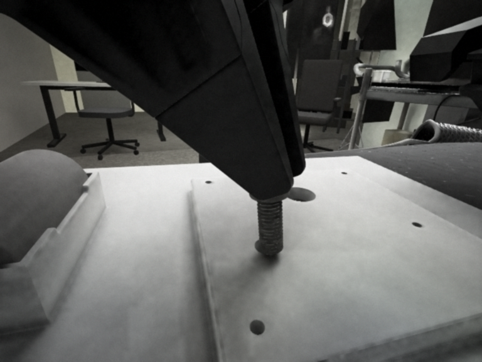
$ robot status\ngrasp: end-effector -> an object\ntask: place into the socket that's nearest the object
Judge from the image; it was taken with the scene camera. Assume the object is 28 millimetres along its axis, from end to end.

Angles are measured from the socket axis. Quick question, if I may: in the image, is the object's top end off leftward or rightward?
It is off 7° leftward.
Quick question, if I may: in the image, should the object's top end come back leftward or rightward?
It should come back 7° rightward.
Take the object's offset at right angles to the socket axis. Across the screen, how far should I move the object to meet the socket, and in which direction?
2 mm to the left
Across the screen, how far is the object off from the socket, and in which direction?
2 mm to the right
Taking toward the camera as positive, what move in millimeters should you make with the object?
-4 mm
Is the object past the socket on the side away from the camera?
No
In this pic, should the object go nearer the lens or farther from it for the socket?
Farther
